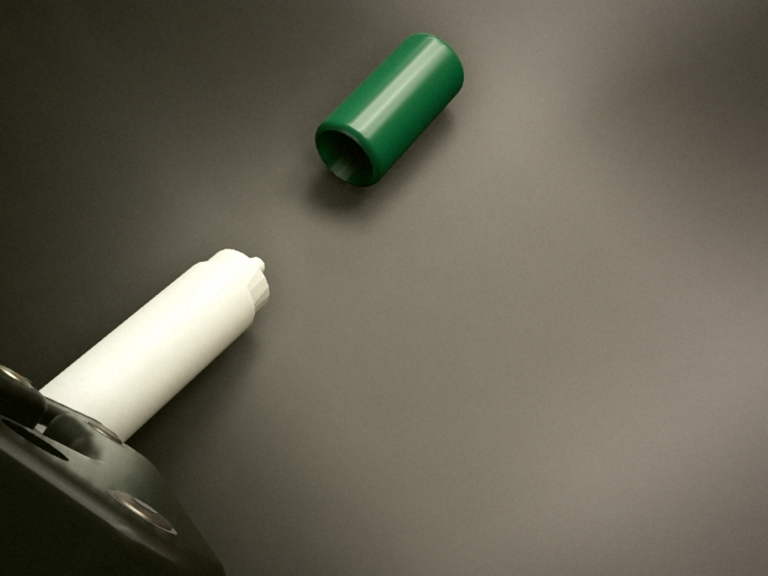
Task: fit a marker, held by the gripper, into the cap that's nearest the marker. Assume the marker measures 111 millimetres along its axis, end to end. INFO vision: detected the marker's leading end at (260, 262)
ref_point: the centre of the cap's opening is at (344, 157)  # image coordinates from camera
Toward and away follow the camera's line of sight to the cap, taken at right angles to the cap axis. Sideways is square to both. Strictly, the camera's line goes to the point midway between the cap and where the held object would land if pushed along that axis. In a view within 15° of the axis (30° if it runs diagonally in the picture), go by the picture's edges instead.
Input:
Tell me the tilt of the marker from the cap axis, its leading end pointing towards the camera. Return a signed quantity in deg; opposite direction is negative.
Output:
-11
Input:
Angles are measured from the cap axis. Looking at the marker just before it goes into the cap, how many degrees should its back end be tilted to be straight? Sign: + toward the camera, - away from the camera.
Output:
-11°
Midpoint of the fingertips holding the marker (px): (32, 460)
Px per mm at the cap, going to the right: 4.3
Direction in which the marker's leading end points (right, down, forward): [0.53, -0.54, 0.65]
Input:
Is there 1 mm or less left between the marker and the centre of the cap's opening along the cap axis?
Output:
No
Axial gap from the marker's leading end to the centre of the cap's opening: 35.3 mm
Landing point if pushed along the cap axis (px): (353, 162)
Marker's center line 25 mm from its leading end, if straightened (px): (185, 343)
